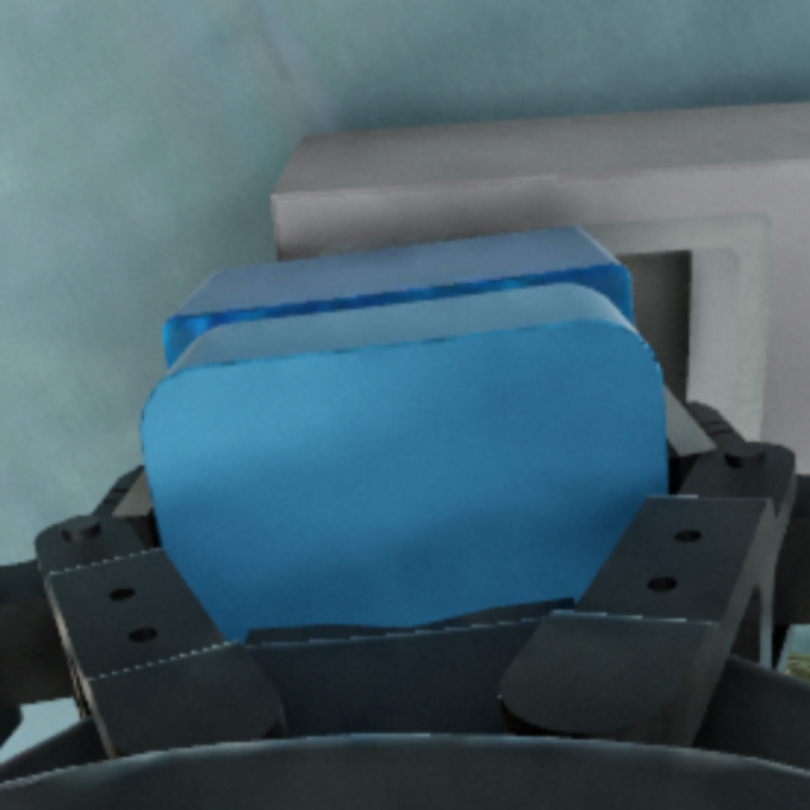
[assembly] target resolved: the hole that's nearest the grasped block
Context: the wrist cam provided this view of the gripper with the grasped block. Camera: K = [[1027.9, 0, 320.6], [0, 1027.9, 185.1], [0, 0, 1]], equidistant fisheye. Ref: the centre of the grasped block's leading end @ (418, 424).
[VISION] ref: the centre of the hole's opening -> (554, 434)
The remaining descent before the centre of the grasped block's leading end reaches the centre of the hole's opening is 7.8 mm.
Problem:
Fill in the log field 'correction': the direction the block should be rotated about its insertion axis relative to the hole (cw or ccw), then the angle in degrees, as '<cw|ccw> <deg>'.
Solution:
cw 3
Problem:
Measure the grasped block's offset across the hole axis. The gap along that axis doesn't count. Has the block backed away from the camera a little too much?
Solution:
No
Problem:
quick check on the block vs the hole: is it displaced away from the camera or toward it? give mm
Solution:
toward the camera, 9.5 mm
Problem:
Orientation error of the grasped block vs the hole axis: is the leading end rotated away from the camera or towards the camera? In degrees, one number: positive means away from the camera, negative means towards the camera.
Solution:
8
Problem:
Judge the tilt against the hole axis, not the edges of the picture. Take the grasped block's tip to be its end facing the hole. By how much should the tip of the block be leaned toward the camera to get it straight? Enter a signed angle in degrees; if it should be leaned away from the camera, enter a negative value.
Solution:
8°
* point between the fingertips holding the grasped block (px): (420, 471)
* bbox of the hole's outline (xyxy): [354, 245, 740, 591]
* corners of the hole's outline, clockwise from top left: (354, 272), (740, 245), (719, 566), (381, 591)
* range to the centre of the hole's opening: 19.0 cm
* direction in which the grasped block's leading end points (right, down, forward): [0.09, -0.10, 0.99]
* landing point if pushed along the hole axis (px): (418, 404)
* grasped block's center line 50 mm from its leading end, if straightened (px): (413, 601)
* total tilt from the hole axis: 8°
